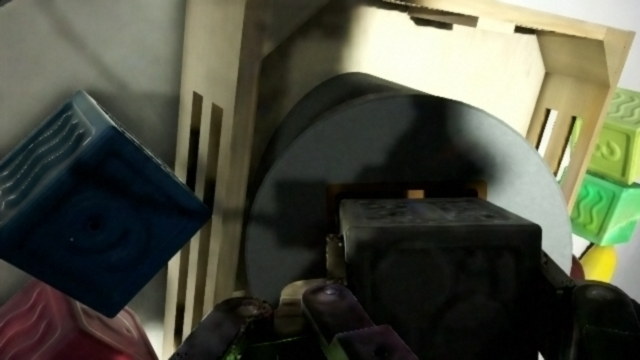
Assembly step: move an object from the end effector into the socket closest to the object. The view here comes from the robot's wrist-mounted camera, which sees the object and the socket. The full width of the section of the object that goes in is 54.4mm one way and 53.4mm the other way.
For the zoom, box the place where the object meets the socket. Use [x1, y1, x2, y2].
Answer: [240, 60, 540, 360]
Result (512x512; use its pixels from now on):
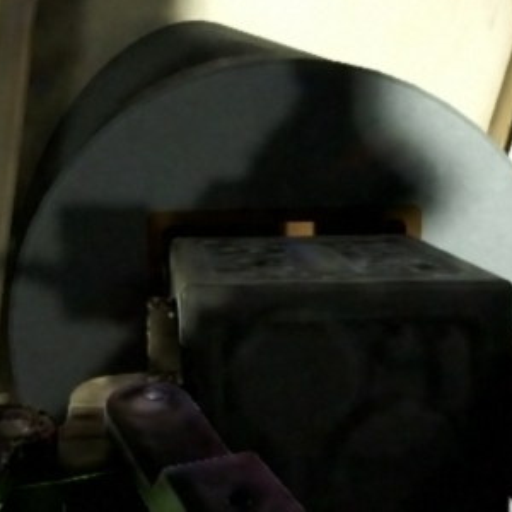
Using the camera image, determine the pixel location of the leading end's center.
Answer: (290, 356)
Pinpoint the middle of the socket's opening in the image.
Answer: (283, 340)
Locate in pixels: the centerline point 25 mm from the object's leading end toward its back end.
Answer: (313, 392)
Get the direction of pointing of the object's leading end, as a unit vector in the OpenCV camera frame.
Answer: [0.01, -0.11, 0.99]
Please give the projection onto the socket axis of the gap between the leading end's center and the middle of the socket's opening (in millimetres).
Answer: 12 mm
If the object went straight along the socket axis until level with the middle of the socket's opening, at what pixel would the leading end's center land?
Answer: (284, 337)
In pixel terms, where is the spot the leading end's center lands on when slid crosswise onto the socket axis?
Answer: (289, 358)
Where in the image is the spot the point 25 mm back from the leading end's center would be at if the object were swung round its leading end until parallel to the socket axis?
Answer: (307, 403)
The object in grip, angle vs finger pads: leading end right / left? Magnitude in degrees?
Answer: Left, 0.3°
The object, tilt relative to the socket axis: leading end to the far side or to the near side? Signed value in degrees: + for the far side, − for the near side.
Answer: 4.1
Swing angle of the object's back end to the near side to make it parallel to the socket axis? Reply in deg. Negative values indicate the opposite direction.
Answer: -4.1
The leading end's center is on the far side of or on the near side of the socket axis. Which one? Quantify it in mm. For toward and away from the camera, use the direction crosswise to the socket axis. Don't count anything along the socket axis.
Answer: Near side, 1 mm
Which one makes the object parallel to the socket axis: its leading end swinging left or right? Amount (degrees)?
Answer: Right, 3.9°
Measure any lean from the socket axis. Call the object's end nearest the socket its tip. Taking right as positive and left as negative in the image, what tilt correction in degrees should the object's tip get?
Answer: 3.9°
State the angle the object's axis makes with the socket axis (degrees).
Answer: 5.6°
